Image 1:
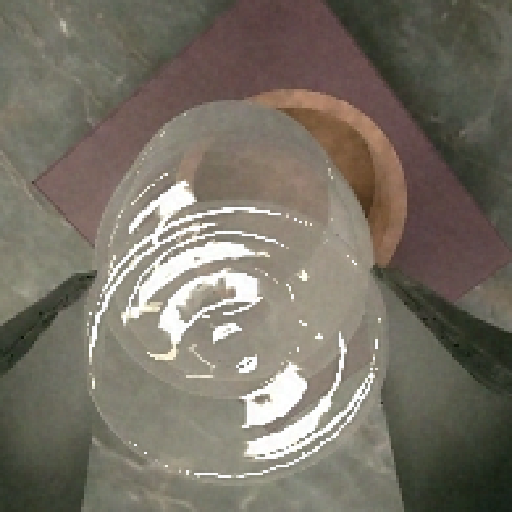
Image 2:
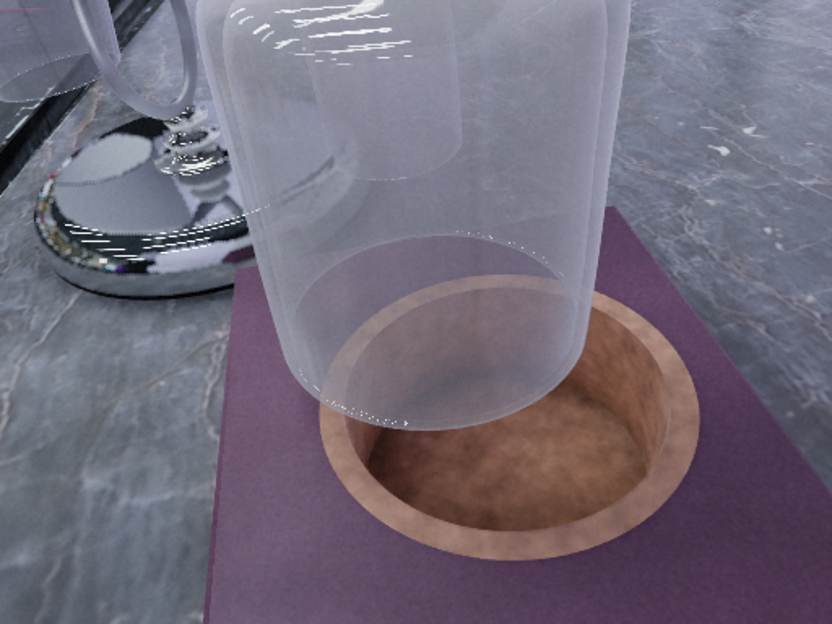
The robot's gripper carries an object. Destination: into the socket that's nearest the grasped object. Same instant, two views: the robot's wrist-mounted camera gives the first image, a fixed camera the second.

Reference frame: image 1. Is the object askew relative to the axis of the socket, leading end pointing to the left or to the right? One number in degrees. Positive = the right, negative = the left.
-1

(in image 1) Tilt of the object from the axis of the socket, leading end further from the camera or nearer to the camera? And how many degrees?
1° further

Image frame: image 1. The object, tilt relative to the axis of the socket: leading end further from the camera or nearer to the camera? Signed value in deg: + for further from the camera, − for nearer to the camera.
1

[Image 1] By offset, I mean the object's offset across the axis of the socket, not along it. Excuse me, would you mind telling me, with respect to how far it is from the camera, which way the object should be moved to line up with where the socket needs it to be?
Farther from the camera

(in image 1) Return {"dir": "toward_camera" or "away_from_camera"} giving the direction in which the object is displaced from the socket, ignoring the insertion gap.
{"dir": "toward_camera"}
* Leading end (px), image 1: (233, 205)
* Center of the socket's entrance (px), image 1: (289, 209)
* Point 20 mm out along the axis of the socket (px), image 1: (293, 226)
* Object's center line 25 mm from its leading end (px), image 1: (233, 225)
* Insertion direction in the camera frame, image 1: [0.00, -0.33, 0.94]
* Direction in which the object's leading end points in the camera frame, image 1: [-0.02, -0.31, 0.95]
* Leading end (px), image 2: (432, 314)
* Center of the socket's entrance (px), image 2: (502, 387)
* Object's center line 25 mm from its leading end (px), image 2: (426, 219)
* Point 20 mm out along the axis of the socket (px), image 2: (501, 318)
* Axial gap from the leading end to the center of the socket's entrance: 11 mm
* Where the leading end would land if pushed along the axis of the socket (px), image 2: (435, 348)
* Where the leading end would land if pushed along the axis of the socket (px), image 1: (233, 196)
